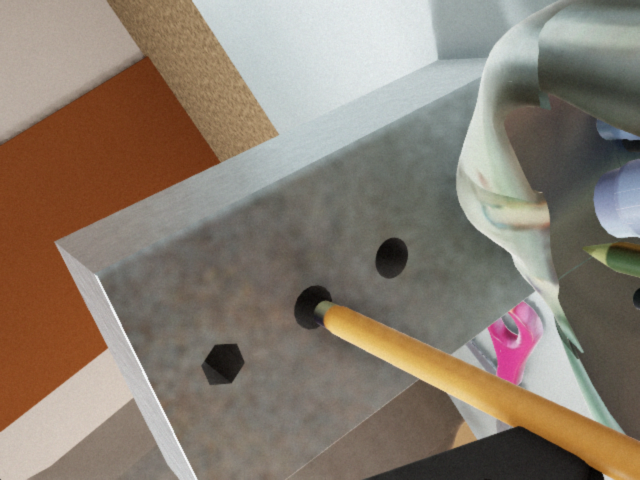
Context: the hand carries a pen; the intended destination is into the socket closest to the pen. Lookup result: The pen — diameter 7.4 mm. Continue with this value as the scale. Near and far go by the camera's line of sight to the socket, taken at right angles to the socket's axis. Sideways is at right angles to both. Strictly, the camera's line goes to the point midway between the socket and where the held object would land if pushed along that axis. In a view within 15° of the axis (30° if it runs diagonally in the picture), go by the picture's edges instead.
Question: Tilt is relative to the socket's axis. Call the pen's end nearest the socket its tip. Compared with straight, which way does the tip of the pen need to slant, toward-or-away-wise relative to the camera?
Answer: Away from the camera

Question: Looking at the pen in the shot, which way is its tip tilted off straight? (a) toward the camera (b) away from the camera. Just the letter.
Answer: a

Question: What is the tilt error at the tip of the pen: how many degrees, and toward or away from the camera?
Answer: 3° toward the camera

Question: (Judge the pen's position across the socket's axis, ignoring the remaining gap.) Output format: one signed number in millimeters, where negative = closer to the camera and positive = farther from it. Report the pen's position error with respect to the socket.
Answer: 2.3
